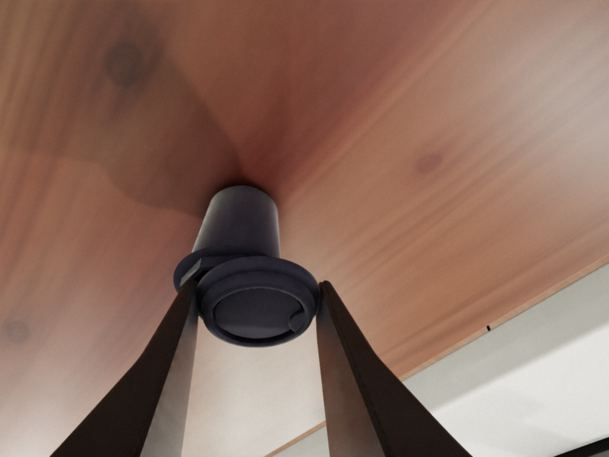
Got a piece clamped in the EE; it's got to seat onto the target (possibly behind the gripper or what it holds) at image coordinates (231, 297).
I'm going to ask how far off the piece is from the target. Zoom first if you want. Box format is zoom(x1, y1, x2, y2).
zoom(130, 180, 400, 450)
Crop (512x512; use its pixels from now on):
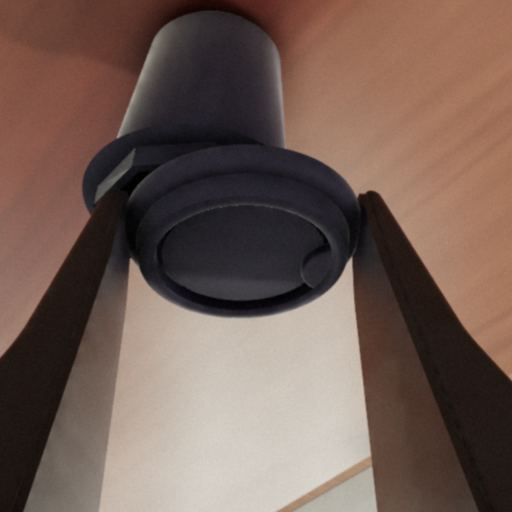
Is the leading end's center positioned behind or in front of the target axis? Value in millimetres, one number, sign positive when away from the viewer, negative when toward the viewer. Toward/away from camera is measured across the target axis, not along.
-3.5
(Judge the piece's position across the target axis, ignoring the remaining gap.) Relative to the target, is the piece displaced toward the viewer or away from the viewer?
Toward the viewer
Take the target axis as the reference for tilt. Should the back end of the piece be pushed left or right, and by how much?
Left, 4°
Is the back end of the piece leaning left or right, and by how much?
Right, 4°
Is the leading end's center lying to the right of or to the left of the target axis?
right
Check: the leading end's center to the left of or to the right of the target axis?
right
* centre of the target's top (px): (193,223)
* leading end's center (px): (243,223)
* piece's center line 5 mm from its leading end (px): (244,250)
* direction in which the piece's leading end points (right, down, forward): [-0.07, -0.69, 0.72]
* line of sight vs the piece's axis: 52°
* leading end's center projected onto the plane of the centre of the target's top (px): (244,214)
